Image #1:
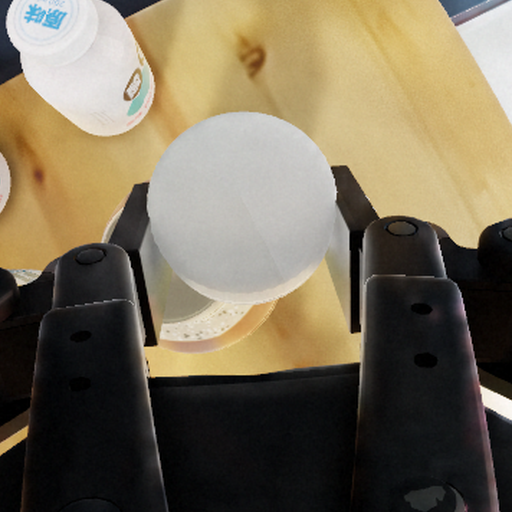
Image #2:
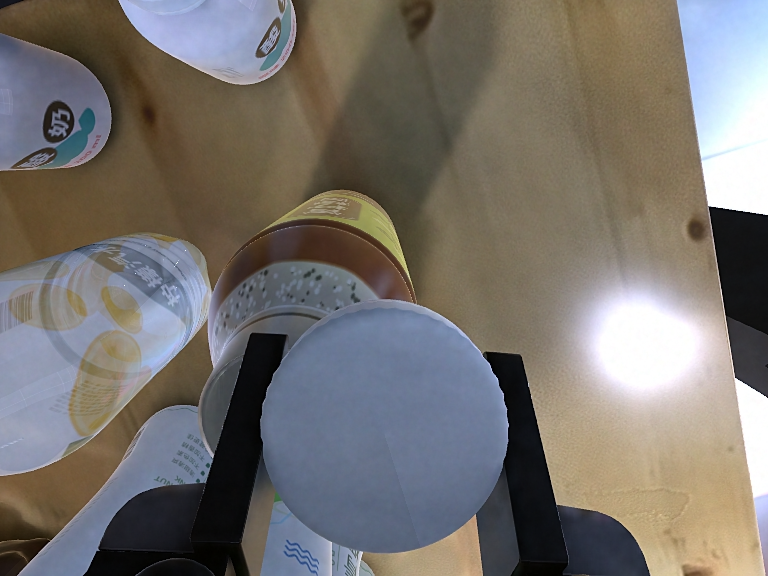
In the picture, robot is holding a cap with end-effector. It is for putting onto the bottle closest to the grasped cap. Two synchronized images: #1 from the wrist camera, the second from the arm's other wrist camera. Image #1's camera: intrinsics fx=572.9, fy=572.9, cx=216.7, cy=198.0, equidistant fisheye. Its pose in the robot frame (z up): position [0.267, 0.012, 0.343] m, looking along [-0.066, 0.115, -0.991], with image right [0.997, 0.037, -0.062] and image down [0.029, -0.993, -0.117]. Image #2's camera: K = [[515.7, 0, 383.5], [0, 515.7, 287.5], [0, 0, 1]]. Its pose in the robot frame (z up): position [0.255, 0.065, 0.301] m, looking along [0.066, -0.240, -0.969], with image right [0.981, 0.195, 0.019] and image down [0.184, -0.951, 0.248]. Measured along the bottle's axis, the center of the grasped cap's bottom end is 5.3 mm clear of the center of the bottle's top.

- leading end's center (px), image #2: (383, 405)
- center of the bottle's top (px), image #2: (281, 421)
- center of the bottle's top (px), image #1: (165, 258)
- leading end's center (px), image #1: (245, 218)
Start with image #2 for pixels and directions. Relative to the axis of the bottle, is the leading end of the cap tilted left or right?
right
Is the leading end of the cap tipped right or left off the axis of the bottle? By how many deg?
3° right
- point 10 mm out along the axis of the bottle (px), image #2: (271, 449)
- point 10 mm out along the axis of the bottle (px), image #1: (158, 257)
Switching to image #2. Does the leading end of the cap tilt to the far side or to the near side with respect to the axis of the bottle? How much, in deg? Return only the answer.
11° to the far side
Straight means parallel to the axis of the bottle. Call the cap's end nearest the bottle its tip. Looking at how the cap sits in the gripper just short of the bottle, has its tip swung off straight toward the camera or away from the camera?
Its tip has swung 11° away from the camera.
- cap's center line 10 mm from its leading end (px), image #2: (384, 422)
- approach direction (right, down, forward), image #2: [-0.02, -0.25, 0.97]
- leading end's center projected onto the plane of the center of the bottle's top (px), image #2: (383, 392)
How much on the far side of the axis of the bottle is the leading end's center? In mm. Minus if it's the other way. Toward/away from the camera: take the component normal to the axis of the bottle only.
-9.2
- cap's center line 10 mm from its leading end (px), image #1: (242, 205)
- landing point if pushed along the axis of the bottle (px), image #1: (245, 220)
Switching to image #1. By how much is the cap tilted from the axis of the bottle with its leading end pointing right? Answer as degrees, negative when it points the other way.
2
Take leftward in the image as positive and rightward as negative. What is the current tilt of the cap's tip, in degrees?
-2°
